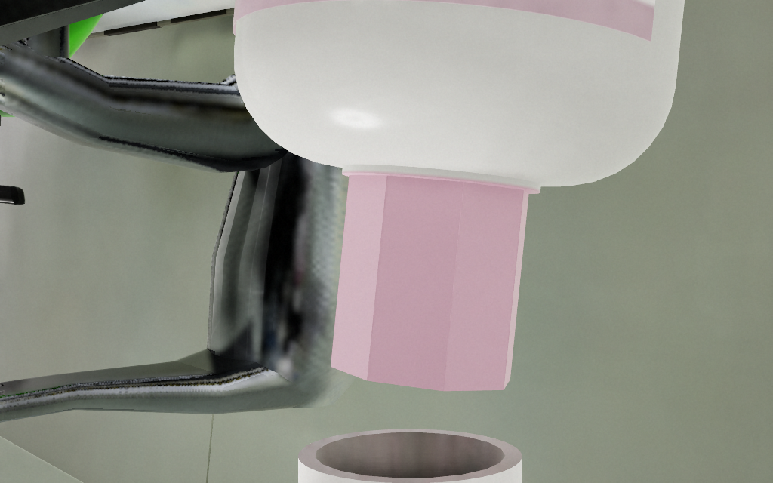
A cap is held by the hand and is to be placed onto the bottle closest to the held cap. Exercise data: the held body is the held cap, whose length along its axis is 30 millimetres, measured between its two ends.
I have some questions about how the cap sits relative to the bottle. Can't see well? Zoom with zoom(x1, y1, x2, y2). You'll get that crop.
zoom(220, 113, 590, 483)
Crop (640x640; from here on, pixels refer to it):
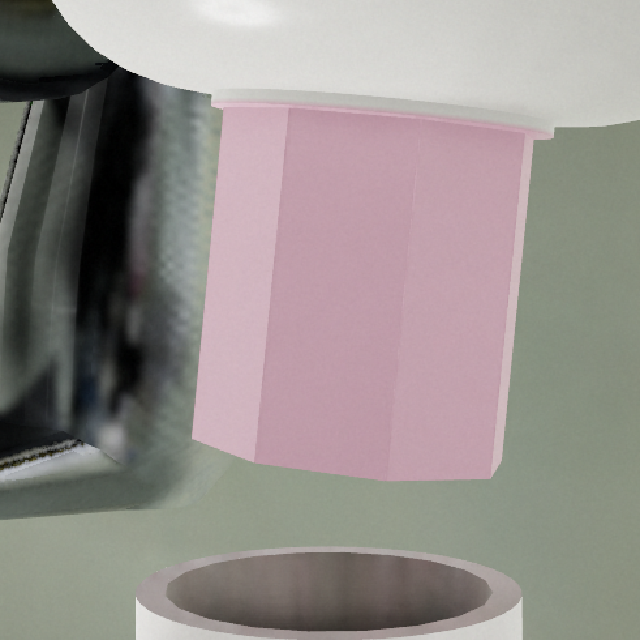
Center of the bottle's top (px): [350, 450]
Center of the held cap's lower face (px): [328, 587]
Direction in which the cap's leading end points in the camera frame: [0.00, -1.00, -0.01]
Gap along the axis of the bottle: 9.2 mm
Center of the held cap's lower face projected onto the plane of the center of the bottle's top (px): [342, 439]
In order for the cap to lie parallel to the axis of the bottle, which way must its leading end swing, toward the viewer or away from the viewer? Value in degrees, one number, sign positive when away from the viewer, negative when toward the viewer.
0.0
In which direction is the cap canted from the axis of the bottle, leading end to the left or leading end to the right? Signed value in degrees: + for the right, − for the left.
-5.7
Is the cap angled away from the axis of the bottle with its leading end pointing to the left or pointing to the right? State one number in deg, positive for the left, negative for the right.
5.7
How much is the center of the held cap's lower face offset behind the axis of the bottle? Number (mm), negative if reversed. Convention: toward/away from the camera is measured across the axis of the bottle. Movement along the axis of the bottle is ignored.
4.3
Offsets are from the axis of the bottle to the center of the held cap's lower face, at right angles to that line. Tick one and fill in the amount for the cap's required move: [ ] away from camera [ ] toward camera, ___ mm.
Toward camera, 4.3 mm
